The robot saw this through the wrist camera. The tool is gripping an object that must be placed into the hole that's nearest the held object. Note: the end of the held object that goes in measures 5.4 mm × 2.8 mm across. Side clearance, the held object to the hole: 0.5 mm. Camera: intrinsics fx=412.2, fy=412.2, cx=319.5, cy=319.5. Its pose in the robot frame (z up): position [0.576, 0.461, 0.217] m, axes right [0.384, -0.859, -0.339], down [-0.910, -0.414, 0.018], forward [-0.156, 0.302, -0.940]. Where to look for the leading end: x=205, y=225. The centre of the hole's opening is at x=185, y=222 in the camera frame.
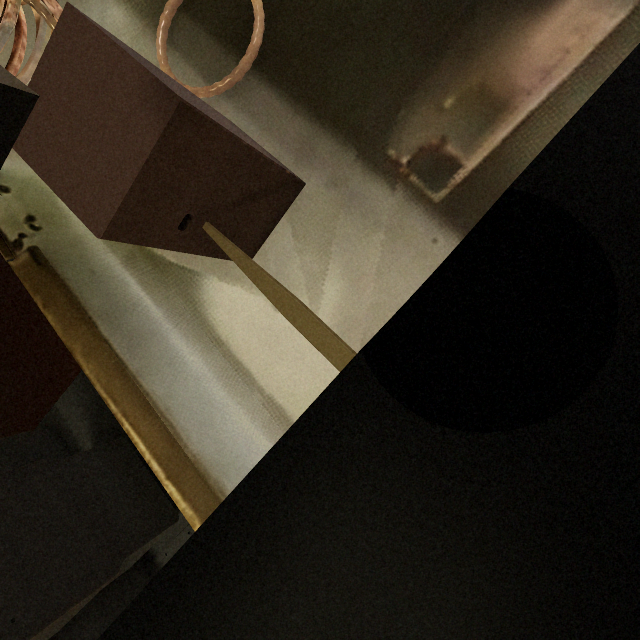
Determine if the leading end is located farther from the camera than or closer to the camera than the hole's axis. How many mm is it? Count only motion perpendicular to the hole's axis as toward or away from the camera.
farther, 3.0 mm

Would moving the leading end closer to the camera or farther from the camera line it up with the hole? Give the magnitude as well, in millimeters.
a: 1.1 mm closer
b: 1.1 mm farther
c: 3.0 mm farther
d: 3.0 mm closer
d

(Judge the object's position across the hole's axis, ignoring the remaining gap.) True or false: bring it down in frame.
True

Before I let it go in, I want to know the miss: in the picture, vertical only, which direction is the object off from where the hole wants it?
Up

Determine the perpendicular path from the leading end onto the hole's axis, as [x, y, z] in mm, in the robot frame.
[-2.8, 0.9, 4.0]

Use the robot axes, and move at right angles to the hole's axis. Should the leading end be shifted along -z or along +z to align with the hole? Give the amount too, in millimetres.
+z, 4.0 mm

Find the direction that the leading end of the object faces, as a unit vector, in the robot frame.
[0.30, 0.95, 0.01]

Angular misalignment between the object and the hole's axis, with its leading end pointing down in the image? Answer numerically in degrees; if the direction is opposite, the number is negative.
0

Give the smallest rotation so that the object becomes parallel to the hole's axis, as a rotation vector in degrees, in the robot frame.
[-1, 0, 1]

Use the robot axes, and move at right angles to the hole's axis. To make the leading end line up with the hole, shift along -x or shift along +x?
-x

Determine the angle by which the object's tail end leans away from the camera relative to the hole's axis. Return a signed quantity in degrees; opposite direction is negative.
+1

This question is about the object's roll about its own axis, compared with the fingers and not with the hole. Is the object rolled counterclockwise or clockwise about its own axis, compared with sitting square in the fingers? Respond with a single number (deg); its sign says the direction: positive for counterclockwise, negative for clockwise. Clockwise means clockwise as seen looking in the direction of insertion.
+3

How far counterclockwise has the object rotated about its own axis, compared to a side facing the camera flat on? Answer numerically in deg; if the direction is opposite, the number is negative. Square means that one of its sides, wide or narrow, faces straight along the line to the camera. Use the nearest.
+19

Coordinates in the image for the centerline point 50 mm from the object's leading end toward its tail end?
x=311, y=327

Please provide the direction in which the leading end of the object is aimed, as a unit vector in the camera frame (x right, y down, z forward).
[-0.71, -0.67, 0.23]

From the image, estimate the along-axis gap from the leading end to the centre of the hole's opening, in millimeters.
4.0 mm

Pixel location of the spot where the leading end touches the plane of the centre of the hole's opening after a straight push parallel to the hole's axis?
x=197, y=217

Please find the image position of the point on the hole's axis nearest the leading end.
x=193, y=229

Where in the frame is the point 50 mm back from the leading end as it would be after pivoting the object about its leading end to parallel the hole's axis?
x=312, y=325
